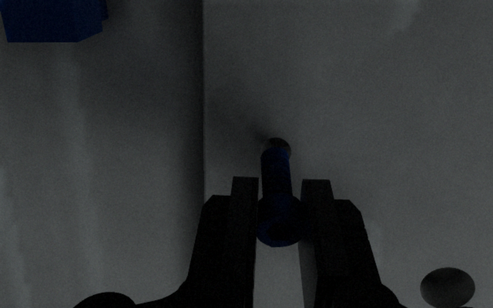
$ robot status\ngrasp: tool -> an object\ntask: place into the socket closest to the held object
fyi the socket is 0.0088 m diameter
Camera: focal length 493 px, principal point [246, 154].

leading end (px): [274, 156]
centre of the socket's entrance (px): [275, 151]
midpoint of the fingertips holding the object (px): [279, 222]
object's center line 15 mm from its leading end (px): [277, 194]
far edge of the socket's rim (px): [272, 164]
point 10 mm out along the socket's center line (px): [272, 165]
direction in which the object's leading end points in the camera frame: [-0.01, -0.68, 0.73]
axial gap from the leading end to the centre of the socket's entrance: 4.7 mm
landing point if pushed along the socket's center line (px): [276, 150]
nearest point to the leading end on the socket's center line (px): [274, 157]
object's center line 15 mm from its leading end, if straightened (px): [268, 179]
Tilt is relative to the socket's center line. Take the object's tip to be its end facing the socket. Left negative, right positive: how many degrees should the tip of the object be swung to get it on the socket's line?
13°
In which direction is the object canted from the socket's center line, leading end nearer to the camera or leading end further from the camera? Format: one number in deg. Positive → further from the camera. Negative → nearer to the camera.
-16
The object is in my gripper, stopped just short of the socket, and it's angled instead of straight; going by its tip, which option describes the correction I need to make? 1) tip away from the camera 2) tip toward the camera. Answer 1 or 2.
1
